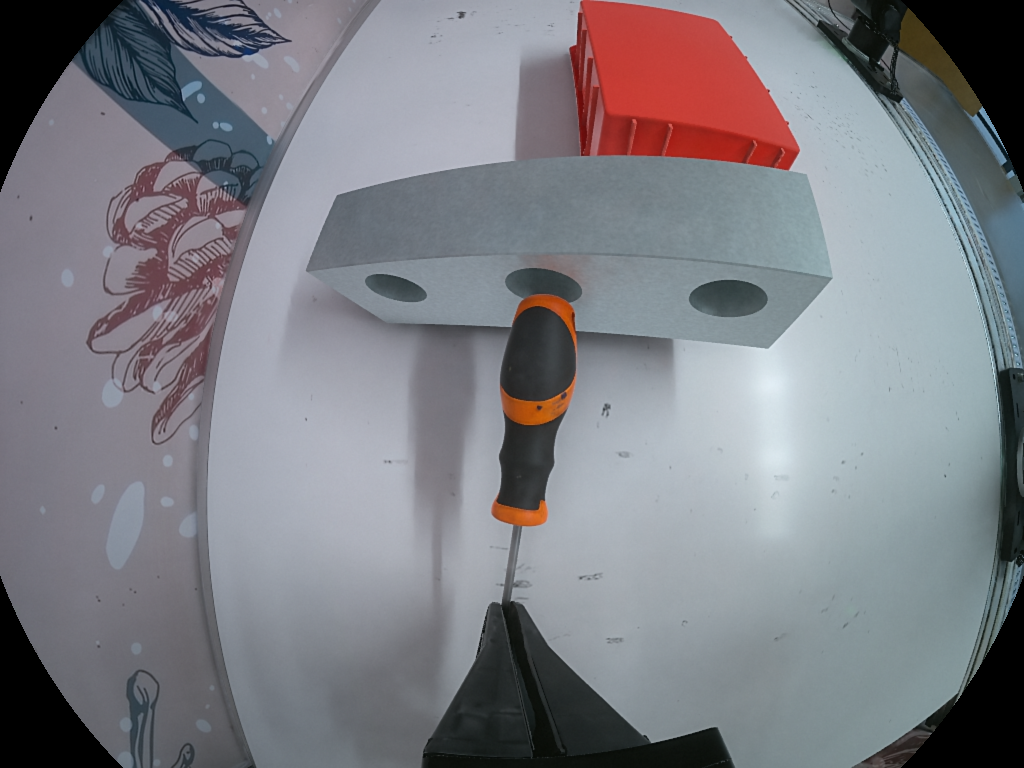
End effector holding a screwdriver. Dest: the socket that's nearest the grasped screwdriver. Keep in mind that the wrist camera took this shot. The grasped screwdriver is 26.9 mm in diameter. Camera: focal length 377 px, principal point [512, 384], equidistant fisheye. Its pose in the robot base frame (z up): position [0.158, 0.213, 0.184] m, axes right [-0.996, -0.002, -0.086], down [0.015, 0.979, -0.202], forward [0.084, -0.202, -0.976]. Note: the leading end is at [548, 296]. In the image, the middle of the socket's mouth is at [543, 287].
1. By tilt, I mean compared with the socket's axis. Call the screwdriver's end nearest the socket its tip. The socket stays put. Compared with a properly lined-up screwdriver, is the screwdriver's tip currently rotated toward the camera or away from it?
The tip is rotated 8° toward the camera.
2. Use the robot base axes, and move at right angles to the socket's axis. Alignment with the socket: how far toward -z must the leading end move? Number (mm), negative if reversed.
-4
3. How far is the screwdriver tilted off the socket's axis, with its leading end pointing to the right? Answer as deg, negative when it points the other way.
-2
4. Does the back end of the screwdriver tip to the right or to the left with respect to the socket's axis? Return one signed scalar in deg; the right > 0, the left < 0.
2
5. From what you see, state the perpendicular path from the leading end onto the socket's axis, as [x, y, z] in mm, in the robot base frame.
[1.9, -0.3, 3.7]
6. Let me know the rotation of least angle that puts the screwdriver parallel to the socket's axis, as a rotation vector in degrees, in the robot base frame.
[8, -1, -1]
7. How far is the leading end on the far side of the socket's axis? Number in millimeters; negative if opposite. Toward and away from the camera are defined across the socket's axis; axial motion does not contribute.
4
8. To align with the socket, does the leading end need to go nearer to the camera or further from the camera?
nearer
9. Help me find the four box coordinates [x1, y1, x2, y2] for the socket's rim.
[505, 268, 581, 304]
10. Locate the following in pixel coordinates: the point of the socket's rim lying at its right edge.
[582, 294]
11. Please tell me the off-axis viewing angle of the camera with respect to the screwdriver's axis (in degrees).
73
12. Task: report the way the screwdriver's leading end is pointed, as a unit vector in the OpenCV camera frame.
[0.14, -0.99, 0.05]
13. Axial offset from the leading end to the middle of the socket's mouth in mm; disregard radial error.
2 mm
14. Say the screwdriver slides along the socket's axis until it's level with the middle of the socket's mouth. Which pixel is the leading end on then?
[548, 292]
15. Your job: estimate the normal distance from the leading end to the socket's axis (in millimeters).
4
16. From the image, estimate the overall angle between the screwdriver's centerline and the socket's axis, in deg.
8
